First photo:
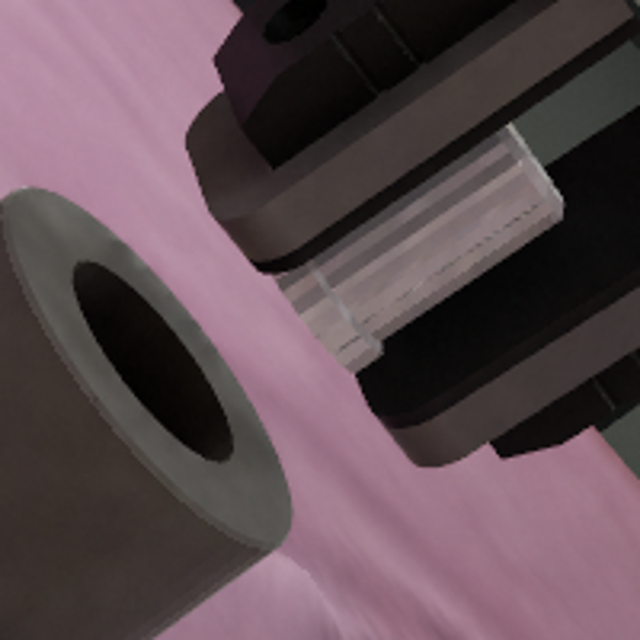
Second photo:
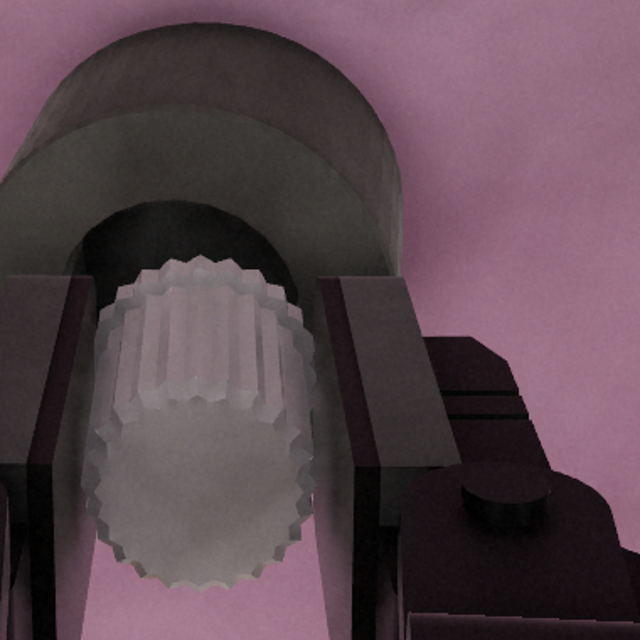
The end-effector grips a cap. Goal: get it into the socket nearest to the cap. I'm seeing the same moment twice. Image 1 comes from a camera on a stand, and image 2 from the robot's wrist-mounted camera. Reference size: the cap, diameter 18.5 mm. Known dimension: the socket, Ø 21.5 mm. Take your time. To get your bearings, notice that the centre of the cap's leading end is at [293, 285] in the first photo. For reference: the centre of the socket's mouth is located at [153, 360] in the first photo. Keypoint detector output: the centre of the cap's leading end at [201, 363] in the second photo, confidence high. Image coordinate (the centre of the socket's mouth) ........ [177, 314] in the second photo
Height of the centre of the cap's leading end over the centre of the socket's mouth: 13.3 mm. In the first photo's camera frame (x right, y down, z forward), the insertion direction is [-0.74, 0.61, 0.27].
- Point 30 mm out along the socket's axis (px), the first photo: [422, 153]
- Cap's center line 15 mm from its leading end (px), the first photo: [435, 188]
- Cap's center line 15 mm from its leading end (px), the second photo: [199, 441]
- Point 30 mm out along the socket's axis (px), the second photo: [128, 487]
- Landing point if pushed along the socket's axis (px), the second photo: [218, 296]
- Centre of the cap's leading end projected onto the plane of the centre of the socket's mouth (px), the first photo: [177, 373]

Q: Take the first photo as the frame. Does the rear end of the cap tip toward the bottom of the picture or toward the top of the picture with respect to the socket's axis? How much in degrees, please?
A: 3° down

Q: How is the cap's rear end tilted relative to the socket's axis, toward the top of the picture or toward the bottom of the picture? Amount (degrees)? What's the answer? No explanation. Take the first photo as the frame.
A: 3° down

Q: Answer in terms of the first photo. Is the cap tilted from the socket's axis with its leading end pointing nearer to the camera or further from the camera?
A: Nearer

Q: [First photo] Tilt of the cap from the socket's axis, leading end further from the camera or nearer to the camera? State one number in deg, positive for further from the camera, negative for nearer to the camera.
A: -6

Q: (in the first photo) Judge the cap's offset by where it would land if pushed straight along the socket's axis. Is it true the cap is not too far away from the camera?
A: No

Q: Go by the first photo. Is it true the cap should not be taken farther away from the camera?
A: Yes
